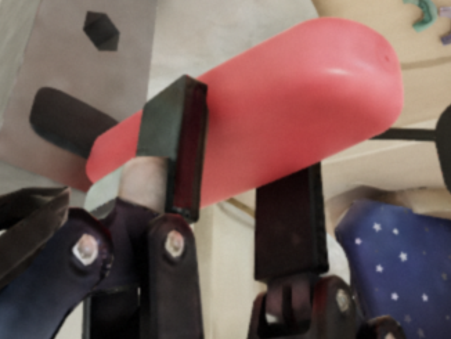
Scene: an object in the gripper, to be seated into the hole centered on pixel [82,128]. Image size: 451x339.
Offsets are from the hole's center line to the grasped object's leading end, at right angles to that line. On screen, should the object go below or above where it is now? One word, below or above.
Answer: above

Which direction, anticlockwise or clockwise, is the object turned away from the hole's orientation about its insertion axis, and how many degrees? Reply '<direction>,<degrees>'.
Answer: clockwise,7

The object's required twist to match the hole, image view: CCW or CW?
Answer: CCW

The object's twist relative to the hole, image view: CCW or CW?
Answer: CW

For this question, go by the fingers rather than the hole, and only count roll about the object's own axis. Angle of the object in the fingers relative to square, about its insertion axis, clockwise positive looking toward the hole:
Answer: +4°

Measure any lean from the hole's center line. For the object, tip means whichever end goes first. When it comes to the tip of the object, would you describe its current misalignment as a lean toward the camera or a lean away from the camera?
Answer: Away

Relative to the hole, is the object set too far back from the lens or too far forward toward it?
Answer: Too far back from the lens, 5.9 mm.

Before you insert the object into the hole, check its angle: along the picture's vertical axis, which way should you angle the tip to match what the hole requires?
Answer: Up
